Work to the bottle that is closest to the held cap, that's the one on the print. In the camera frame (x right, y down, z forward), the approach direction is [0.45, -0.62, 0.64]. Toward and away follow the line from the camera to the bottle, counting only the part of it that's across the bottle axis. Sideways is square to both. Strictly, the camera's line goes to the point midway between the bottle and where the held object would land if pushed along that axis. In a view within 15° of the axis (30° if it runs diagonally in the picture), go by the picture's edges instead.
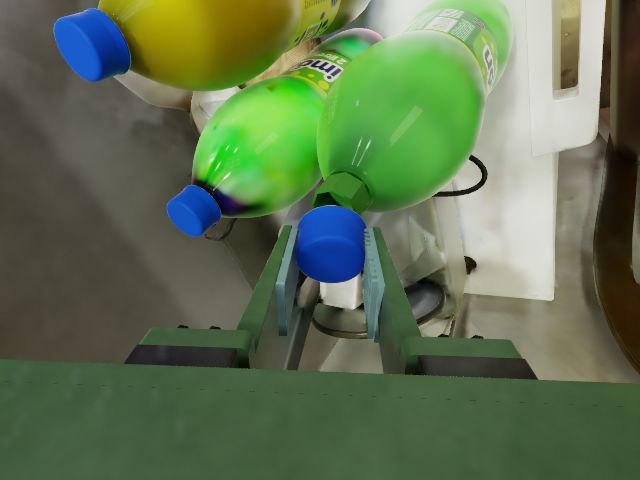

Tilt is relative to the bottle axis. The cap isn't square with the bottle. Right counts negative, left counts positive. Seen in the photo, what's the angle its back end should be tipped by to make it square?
22°
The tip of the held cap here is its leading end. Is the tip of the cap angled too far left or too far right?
Too far left
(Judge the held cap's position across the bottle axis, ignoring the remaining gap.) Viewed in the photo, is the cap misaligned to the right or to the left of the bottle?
Right
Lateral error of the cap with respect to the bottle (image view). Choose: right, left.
Right
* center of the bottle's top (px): (333, 210)
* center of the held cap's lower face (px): (332, 232)
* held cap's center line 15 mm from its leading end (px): (330, 256)
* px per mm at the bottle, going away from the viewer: 1.5
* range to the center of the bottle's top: 17.0 cm
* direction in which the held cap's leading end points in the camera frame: [0.05, -0.70, 0.71]
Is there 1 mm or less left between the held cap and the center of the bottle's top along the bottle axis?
no
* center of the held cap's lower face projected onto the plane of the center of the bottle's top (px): (342, 217)
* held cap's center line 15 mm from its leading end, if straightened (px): (316, 253)
